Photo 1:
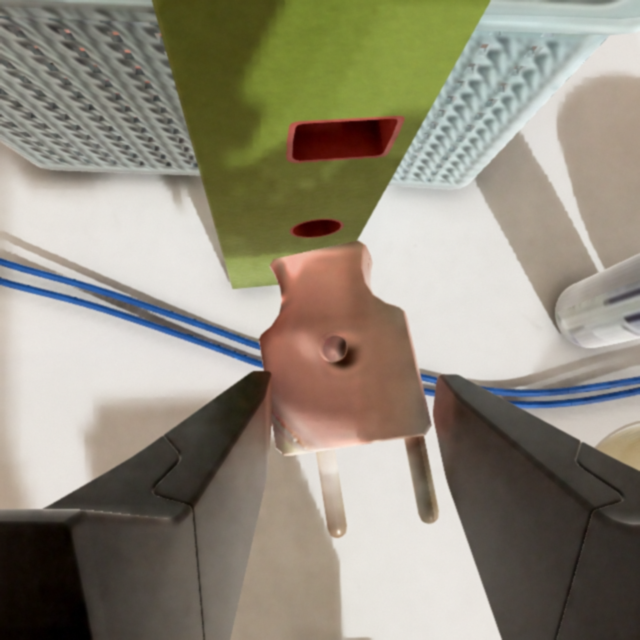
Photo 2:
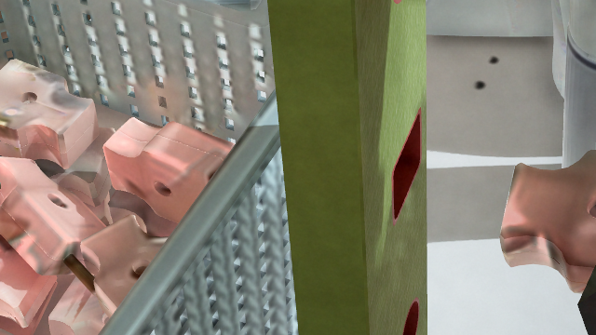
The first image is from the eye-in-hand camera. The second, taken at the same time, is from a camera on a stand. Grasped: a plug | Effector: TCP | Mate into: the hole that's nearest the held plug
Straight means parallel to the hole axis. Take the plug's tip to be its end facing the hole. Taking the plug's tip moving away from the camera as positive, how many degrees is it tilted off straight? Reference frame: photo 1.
7.0°

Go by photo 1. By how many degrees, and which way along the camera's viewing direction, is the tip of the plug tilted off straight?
7.0° away from the camera

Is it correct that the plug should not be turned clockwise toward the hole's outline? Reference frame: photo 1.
No

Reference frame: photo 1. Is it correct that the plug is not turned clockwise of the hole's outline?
Yes

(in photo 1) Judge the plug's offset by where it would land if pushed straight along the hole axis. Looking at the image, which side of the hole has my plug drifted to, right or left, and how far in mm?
Left, 8.4 mm

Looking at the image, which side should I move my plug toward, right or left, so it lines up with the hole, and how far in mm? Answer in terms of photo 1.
Right, 8.4 mm

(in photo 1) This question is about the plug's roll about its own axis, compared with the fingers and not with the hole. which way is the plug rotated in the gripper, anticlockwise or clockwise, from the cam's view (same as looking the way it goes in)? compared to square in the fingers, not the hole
anticlockwise

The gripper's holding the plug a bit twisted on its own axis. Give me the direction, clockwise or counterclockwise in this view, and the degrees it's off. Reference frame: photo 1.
Counterclockwise, 14.3°

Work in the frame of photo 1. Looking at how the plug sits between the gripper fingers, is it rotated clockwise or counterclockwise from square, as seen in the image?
Counterclockwise

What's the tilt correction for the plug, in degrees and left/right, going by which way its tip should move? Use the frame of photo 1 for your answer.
1.6° right

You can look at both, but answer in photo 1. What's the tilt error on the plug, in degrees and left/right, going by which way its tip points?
1.6° left
